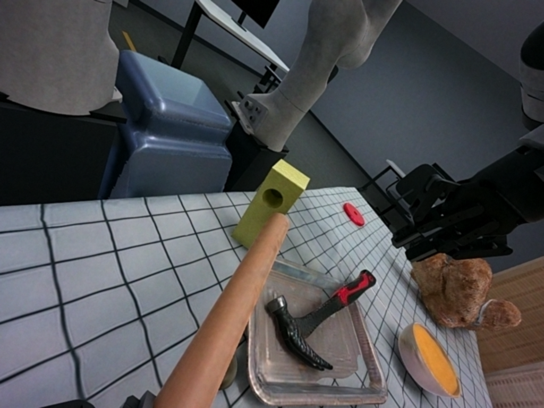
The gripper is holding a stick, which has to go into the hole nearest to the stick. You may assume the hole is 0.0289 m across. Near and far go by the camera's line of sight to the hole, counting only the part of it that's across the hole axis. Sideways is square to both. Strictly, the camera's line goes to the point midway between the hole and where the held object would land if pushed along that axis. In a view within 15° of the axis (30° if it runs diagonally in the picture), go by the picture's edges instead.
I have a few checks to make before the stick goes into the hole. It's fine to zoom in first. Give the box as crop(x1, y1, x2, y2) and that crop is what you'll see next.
crop(210, 170, 340, 300)
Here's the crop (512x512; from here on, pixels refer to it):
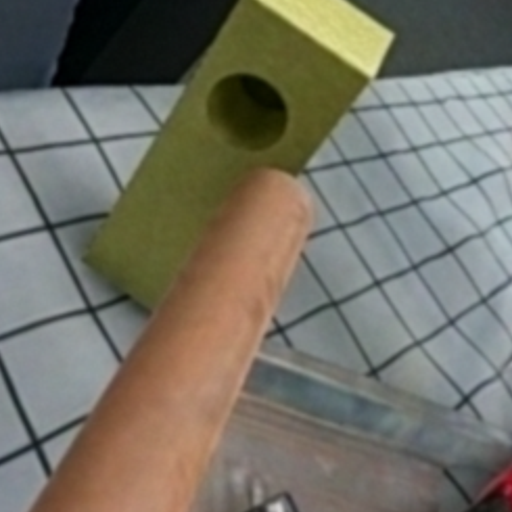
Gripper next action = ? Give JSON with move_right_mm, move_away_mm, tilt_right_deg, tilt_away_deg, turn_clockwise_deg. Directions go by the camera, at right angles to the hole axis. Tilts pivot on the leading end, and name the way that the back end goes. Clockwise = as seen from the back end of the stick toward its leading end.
{"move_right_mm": -23.4, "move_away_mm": -6.8, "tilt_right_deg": -1, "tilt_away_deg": -1, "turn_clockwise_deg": 0}
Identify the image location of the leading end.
x=272, y=204
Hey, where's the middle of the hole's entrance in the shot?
x=246, y=113
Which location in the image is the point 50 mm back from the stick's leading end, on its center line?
x=220, y=303
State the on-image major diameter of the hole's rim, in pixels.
85 px
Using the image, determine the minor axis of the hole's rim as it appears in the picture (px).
73 px
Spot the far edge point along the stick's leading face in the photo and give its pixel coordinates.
x=252, y=233
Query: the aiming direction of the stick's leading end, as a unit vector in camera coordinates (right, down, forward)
[0.30, -0.45, 0.84]
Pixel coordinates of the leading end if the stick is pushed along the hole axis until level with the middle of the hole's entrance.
x=294, y=164
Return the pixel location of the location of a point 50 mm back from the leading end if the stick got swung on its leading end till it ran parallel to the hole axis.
x=219, y=299
